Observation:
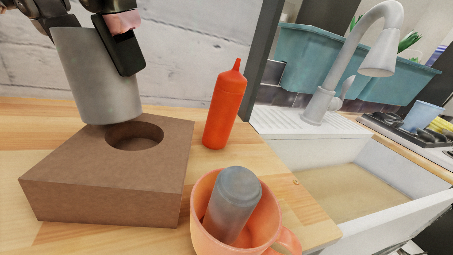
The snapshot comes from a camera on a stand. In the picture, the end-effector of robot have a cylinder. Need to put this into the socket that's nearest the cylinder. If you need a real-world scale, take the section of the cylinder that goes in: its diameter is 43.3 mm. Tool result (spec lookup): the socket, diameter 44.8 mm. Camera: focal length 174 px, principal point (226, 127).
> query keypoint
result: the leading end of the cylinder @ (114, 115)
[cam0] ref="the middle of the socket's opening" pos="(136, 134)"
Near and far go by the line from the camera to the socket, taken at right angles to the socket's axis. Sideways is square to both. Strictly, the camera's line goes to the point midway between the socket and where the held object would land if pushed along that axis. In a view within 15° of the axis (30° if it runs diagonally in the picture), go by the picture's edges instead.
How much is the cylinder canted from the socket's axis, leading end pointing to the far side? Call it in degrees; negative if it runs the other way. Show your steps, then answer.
If it were straight, the cylinder would be seen about 62° from end-on
It's seen about 73° from end-on
Its upper end leans 73 - 62 = 11° to the far side, so its leading end points to the near side
Final answer: -11
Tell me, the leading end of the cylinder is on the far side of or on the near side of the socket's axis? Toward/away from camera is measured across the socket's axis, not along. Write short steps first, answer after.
Leading end at (114, 115), socket at (136, 134)
Gap along the axis ≈ 11.6 mm
Pushed straight in, it lands at (115, 127)
Its miss has a component of 8.3 px to the far side
Scale that way ≈ 0.63 px/mm
Offset = 8.3 / 0.63 = 13.2 mm
Final answer: far side
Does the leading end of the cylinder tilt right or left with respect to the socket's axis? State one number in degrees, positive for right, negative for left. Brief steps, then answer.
Leading end at (114, 115)
50 mm back along its center line: (97, 49)
If it were straight, that would be at (108, 51)
The difference has a component of 12.7 px left
At about 1.74 px/mm, that's 12.7 / 1.74 = 7.3 mm
Its upper end leans asin(7.3 / 50) = 8° that way, so its leading end points right
Final answer: 8
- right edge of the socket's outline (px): (163, 132)
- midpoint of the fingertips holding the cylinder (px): (111, 72)
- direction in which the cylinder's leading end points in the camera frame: [-0.01, 0.92, 0.40]
